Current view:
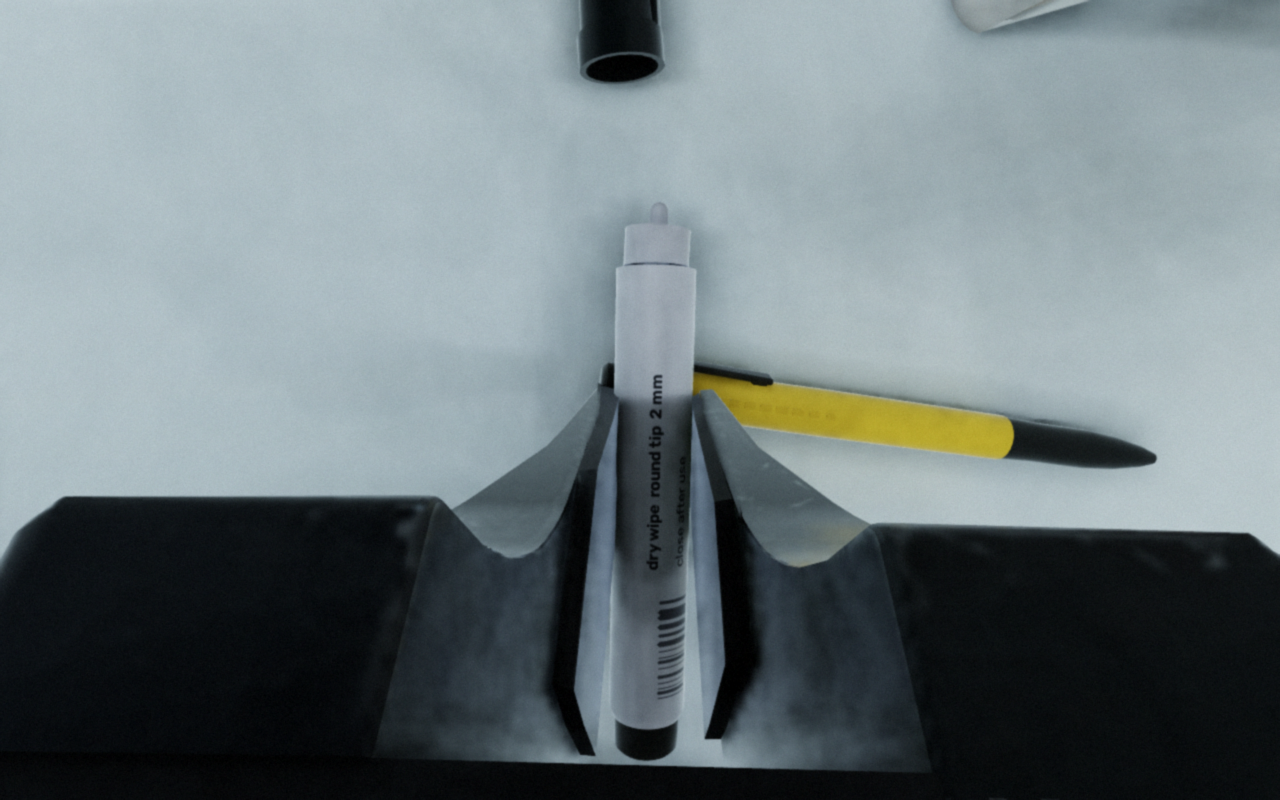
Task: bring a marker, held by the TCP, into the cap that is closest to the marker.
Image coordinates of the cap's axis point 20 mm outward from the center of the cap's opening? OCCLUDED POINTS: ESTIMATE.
(631, 174)
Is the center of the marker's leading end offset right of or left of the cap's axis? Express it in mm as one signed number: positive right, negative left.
5
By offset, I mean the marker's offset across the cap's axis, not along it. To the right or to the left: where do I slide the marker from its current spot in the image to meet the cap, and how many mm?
To the left, 5 mm
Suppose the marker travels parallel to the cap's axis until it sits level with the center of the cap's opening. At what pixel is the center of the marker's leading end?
(647, 63)
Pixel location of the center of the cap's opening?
(622, 68)
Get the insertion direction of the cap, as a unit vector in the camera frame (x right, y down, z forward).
[-0.09, -0.99, -0.09]
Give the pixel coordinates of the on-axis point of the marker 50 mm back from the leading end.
(653, 457)
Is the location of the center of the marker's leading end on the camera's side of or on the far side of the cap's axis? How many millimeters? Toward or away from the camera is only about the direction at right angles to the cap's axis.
Camera's side, 2 mm
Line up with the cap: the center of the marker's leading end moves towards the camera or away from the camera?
Away
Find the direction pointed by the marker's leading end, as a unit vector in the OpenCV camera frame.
[0.02, -1.00, -0.06]
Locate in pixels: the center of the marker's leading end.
(659, 201)
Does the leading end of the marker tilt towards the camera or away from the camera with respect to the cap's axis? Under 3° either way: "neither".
neither
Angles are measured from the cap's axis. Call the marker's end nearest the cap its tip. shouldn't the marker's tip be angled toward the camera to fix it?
yes
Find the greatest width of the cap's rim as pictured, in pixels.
72 px
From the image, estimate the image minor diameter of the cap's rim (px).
27 px
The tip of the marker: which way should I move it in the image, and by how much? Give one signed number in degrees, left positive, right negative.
6°
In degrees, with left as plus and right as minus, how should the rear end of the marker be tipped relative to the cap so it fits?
-6°
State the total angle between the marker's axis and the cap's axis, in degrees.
7°
